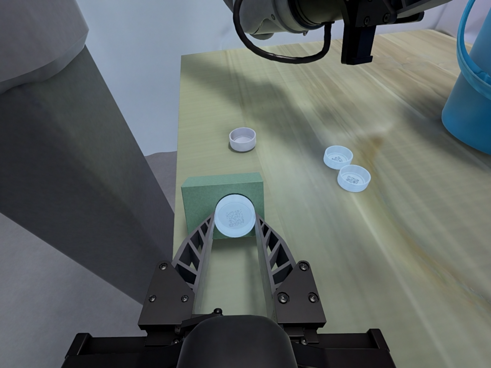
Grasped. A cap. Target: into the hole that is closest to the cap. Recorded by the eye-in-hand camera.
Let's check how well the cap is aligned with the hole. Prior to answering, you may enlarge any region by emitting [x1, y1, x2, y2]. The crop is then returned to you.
[190, 170, 290, 270]
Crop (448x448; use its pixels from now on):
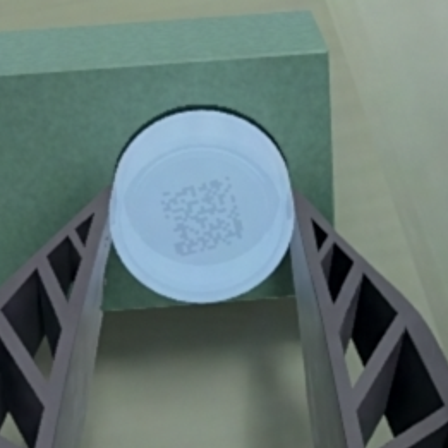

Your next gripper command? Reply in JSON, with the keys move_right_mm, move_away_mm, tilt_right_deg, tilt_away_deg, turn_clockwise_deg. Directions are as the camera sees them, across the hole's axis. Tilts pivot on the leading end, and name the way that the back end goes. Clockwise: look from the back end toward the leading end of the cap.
{"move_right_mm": -0.1, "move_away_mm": -0.1, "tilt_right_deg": 0, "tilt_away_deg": 1, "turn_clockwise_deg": 0}
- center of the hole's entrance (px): x=201, y=187
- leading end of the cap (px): x=202, y=193
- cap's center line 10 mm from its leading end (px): x=201, y=216
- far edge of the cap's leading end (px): x=202, y=273
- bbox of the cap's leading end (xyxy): [114, 110, 289, 272]
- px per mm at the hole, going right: 5.3
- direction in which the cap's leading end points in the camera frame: [-0.04, -0.28, 0.96]
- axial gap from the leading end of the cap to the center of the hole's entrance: 2 mm
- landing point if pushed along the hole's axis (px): x=202, y=188
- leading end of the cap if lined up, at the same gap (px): x=201, y=192
